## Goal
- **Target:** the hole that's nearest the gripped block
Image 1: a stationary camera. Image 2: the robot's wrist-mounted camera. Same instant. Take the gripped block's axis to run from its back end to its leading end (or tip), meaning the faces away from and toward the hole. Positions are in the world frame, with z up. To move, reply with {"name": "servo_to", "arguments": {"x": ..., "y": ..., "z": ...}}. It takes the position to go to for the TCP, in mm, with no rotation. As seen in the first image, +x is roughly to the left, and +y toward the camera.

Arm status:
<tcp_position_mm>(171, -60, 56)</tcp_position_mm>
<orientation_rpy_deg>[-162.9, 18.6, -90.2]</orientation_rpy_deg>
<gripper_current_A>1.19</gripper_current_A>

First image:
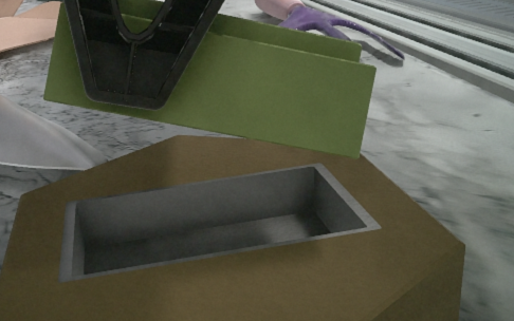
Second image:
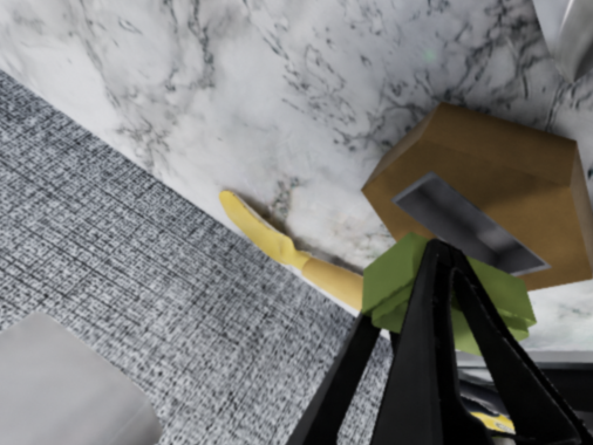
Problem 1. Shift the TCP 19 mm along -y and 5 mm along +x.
{"name": "servo_to", "arguments": {"x": 176, "y": -79, "z": 56}}

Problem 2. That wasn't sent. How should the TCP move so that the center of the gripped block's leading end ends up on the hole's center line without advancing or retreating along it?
{"name": "servo_to", "arguments": {"x": 170, "y": -62, "z": 56}}
